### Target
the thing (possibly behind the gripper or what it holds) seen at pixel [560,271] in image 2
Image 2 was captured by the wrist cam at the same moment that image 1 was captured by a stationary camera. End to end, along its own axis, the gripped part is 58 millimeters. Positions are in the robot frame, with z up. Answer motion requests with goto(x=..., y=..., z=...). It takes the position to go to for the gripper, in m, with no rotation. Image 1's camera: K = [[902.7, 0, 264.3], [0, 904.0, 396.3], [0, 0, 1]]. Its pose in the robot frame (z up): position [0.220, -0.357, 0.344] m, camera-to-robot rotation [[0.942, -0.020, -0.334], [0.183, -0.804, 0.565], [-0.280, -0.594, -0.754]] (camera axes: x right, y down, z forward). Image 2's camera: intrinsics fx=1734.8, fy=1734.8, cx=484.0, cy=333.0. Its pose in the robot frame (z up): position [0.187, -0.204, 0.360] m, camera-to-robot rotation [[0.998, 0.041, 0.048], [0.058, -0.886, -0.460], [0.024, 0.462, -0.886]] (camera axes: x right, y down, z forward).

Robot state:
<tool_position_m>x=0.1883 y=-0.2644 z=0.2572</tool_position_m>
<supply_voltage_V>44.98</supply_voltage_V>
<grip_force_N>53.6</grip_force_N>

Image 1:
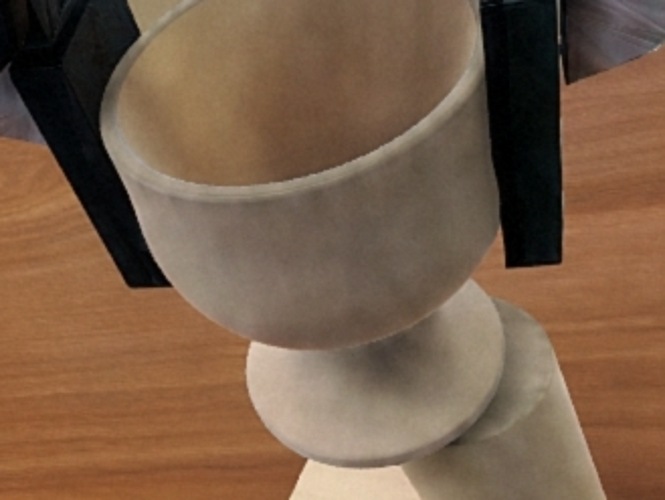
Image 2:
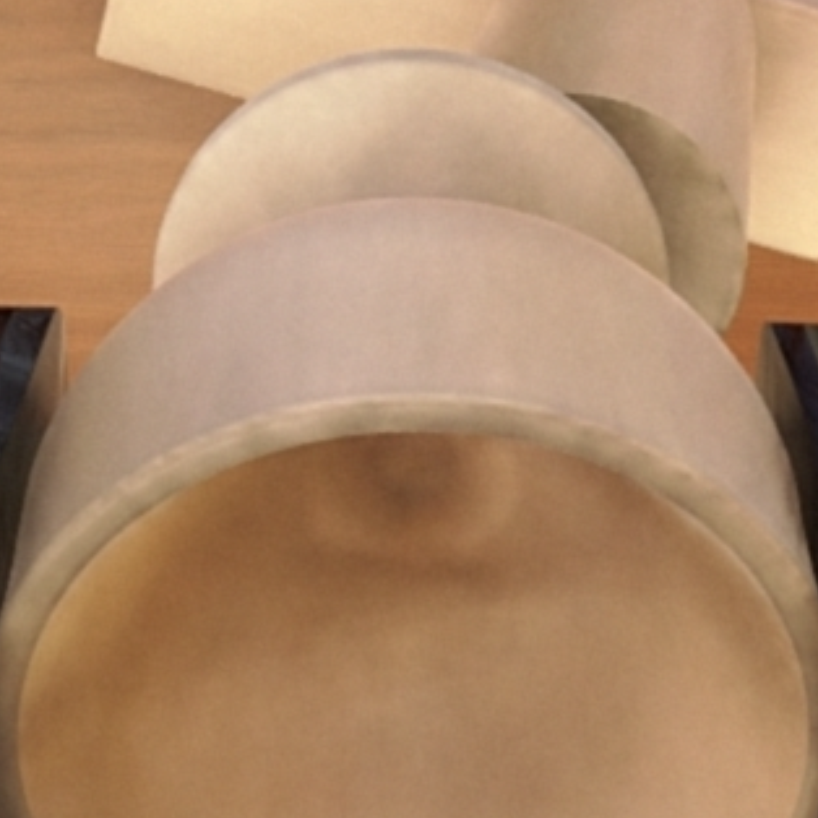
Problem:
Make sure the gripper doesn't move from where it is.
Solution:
goto(x=0.1883, y=-0.2644, z=0.2572)
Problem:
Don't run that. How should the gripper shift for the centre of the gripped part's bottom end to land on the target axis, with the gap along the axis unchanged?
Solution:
goto(x=0.2005, y=-0.2637, z=0.2572)
